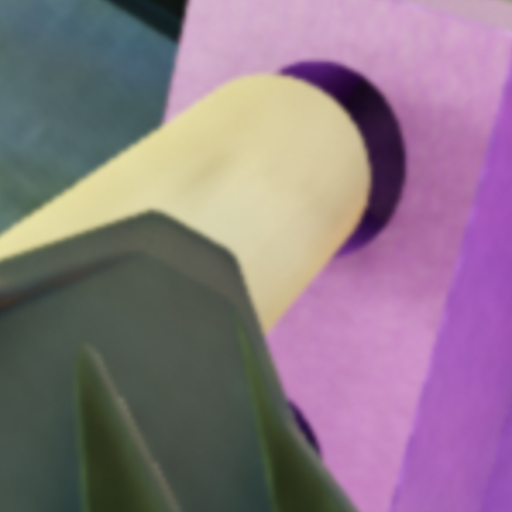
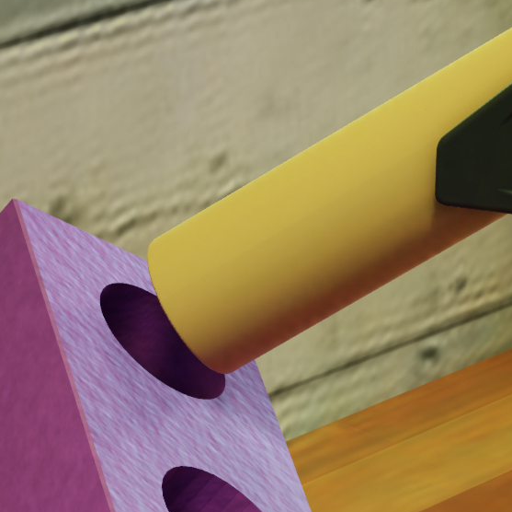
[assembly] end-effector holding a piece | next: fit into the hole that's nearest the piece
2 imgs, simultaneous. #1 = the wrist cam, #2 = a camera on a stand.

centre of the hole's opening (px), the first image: (317, 159)
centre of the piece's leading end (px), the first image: (275, 169)
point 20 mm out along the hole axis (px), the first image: (245, 171)
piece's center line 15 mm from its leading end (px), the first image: (240, 200)
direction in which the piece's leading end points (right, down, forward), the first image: [0.35, -0.32, 0.88]
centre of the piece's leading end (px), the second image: (190, 307)
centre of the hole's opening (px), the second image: (163, 340)
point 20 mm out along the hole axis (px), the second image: (227, 269)
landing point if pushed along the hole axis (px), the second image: (159, 341)
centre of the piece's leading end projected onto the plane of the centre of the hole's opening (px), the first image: (309, 163)

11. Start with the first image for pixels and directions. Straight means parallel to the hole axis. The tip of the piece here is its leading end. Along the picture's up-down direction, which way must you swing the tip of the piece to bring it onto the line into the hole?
Downward

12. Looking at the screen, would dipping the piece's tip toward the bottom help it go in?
Yes

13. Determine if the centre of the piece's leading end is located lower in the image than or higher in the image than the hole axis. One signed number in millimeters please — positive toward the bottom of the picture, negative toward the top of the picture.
0.4

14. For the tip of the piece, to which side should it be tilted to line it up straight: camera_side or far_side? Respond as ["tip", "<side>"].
["tip", "camera_side"]

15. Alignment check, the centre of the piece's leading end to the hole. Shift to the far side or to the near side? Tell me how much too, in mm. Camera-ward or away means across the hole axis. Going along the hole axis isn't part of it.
1.5 mm to the near side

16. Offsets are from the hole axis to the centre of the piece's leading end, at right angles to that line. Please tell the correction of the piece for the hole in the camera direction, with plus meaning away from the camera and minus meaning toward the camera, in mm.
-1.5 mm

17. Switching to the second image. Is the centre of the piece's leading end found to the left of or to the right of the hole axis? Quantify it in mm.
0.3 mm left
